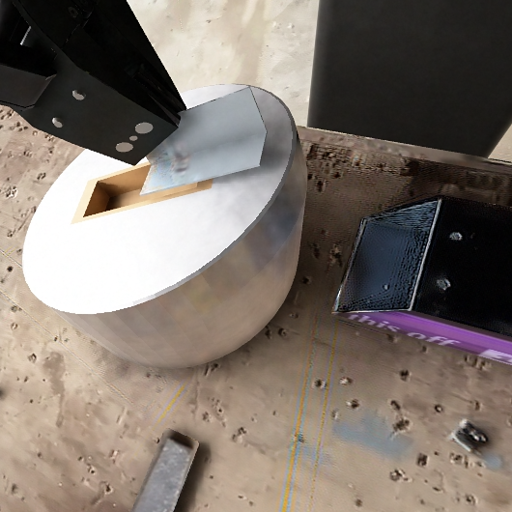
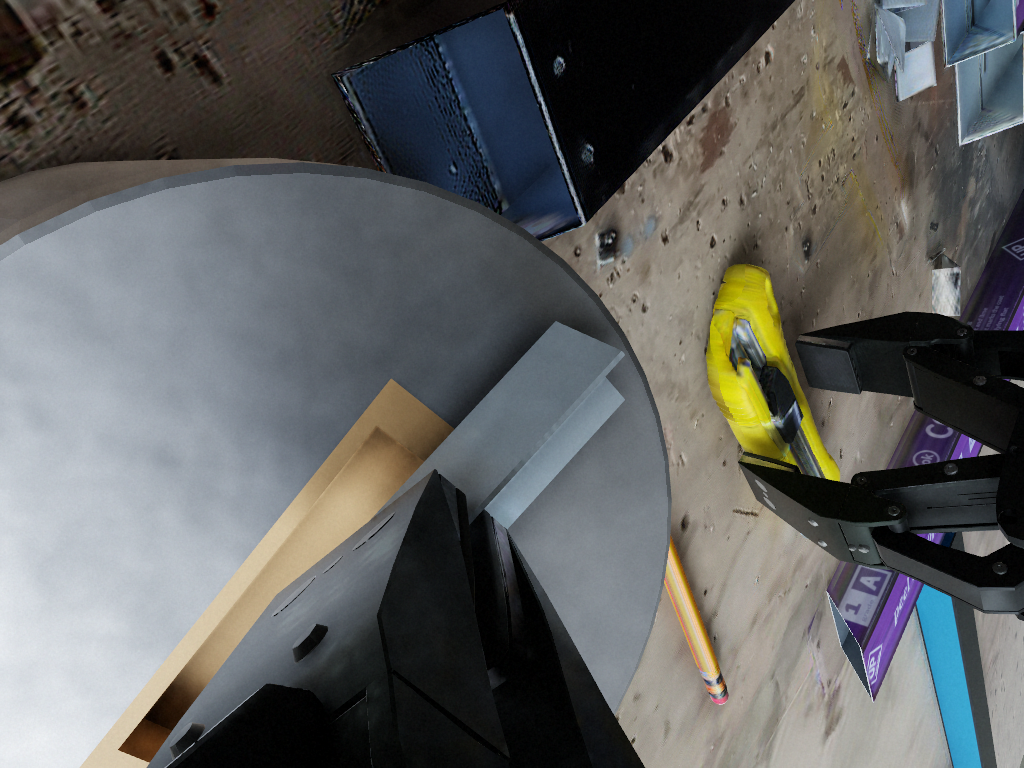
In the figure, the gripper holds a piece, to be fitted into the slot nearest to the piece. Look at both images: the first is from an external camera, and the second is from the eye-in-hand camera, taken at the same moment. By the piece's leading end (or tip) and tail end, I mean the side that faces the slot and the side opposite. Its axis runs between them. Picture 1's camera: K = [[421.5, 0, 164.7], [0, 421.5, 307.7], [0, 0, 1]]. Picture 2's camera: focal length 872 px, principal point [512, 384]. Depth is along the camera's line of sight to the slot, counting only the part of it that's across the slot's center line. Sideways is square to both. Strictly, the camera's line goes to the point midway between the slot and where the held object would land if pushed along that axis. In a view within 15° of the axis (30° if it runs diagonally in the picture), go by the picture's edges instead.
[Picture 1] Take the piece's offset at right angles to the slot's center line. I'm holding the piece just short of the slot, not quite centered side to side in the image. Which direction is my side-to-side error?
Rightward.

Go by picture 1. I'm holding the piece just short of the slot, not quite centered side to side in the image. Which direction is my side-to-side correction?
Leftward.

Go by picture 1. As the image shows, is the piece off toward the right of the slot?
Yes

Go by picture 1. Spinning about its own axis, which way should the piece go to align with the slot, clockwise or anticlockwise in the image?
It should go anticlockwise.

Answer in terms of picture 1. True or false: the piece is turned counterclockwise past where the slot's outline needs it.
False

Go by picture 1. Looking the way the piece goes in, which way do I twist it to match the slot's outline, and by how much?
Counterclockwise, 4°

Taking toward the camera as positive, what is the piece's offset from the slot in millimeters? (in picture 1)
18 mm

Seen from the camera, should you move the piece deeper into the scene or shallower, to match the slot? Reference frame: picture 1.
Deeper

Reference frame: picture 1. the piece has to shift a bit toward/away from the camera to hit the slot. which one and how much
away, 18 mm

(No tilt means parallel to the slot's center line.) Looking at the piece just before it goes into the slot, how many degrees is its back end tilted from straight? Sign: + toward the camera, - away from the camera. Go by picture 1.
-2°

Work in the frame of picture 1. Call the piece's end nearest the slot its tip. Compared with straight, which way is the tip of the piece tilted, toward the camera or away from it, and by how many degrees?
Toward the camera, 2°

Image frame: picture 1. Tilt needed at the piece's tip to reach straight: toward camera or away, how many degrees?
Away, 2°
